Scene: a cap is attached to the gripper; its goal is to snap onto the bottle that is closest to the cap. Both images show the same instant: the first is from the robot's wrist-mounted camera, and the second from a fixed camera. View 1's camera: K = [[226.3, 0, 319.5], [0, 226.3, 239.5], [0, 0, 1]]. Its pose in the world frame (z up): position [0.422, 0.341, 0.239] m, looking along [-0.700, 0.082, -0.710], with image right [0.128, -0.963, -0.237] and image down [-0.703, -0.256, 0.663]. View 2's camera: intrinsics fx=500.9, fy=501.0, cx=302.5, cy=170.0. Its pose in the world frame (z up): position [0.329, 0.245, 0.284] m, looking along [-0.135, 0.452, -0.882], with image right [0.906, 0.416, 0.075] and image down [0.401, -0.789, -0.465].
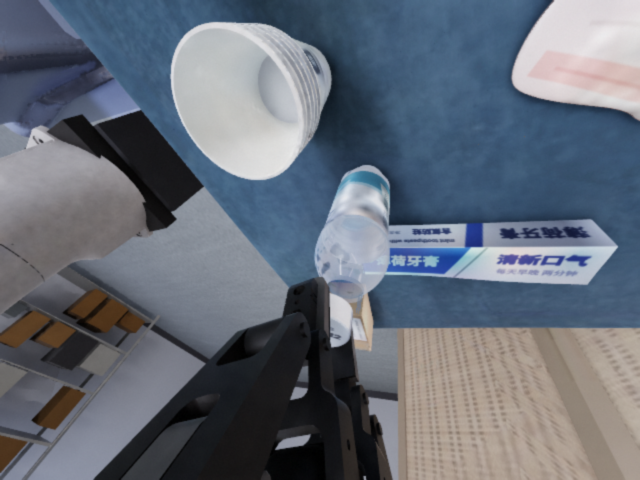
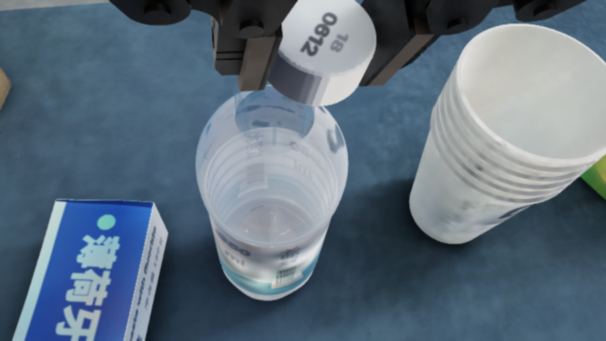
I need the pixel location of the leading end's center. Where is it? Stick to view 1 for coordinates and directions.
(327, 308)
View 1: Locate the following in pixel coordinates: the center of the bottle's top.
(340, 307)
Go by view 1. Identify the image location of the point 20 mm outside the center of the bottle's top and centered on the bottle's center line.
(335, 337)
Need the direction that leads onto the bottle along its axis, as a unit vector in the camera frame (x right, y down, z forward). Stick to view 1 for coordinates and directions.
[0.24, -0.66, 0.71]
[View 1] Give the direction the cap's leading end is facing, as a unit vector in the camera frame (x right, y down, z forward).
[0.21, -0.57, 0.79]
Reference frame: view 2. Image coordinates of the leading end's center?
(310, 63)
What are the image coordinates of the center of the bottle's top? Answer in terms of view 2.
(275, 89)
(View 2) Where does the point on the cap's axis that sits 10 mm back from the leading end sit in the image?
(318, 41)
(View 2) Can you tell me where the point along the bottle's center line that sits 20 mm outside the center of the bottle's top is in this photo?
(277, 43)
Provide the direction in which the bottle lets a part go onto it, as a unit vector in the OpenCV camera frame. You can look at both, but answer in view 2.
[-0.07, 0.47, 0.88]
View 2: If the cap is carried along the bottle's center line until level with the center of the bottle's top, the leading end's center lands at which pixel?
(308, 79)
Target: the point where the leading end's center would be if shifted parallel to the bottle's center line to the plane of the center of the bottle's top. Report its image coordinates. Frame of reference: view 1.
(330, 298)
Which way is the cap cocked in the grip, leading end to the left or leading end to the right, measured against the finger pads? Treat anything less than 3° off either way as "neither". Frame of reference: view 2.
neither
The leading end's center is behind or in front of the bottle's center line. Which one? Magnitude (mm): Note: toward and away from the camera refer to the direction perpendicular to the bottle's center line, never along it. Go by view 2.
5.2 mm behind
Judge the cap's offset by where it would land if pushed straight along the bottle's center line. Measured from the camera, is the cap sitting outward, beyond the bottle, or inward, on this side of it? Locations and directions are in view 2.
Outward
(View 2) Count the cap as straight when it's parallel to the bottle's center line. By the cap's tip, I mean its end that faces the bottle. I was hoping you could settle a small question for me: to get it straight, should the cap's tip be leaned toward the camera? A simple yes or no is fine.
Yes
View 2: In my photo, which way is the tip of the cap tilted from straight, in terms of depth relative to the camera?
Away from the camera
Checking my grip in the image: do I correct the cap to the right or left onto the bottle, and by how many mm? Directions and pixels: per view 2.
Left, 9.6 mm
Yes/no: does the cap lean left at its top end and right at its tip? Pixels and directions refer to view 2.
no
